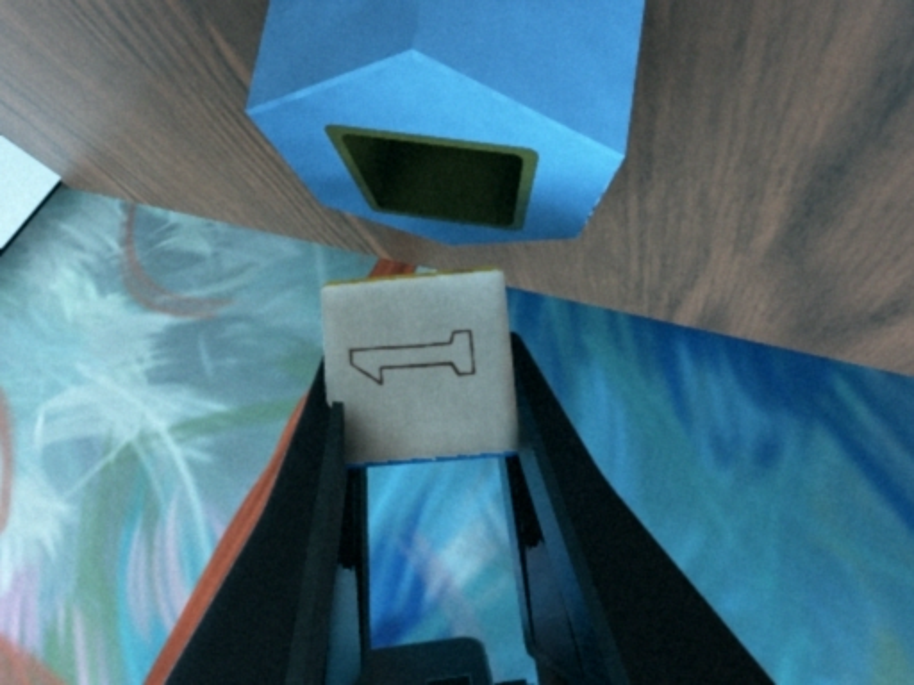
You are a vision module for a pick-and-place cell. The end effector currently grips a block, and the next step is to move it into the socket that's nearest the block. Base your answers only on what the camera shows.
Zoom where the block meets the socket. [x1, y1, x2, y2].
[200, 100, 650, 550]
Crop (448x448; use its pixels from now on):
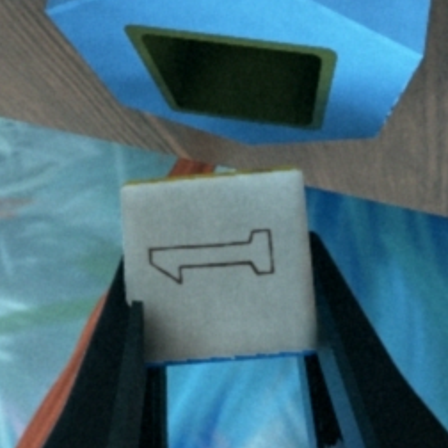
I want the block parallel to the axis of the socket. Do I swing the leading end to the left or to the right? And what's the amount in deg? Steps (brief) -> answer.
Leading end at (220, 190)
30 mm back along its center line: (232, 346)
If it were straight, that would be at (193, 345)
The difference has a component of 38.5 px to the right
At about 5.32 px/mm, that's 38.5 / 5.32 = 7.2 mm
Its tail end leans asin(7.2 / 30) = 14° that way, so its leading end points to the left
So: right, 14 deg
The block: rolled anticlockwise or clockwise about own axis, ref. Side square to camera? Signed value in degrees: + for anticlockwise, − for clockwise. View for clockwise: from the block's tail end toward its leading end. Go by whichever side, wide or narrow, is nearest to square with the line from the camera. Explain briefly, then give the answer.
Across its leading end, its midline runs from (143, 197) to (298, 183)
Square to the camera, that would run from (141, 196) to (297, 185)
So it's rolled about 6° anticlockwise
So: 6
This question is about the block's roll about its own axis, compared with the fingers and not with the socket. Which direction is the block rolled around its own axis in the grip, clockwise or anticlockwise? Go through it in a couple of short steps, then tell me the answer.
Across its leading end, its midline runs from (143, 197) to (298, 183)
Square in the fingers, that would run from (140, 195) to (297, 185)
So it's rolled about 7° anticlockwise
So: anticlockwise
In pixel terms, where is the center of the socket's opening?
(238, 86)
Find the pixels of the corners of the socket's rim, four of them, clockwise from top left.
(137, 32), (323, 55), (311, 126), (178, 108)
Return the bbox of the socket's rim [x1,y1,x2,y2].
[137, 32, 323, 126]
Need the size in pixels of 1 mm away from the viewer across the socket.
2.2
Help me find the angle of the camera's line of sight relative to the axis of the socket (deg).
66 deg
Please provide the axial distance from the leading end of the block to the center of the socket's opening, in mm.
21.0 mm
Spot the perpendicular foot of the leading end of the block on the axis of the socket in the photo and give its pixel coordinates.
(220, 189)
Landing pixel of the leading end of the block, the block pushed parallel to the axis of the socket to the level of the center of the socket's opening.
(238, 88)
